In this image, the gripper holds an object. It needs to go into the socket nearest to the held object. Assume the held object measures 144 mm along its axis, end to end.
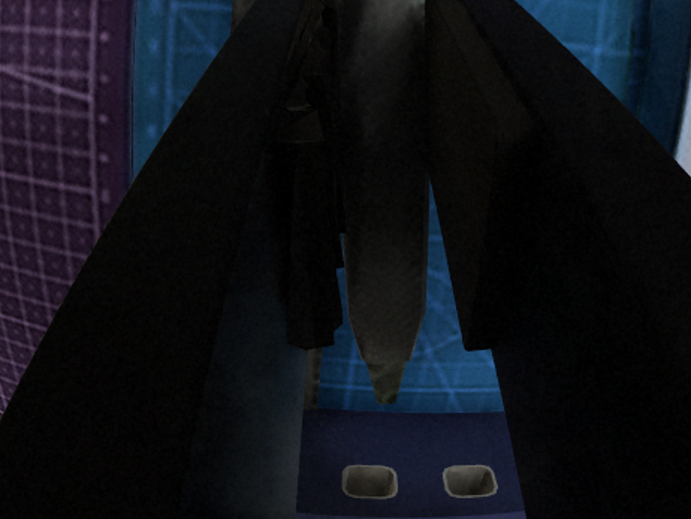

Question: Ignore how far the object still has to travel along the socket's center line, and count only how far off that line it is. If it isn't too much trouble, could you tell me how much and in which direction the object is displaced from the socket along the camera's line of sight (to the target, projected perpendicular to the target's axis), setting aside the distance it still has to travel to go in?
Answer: 1.9 mm toward the camera
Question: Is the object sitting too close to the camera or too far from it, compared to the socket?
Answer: Too close
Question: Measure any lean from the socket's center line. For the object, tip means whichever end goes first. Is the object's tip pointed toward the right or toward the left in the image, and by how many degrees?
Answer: Toward the right, 6°
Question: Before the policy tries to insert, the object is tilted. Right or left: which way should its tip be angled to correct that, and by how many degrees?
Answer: Left, 6 degrees
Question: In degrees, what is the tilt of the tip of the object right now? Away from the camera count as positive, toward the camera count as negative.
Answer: +9°
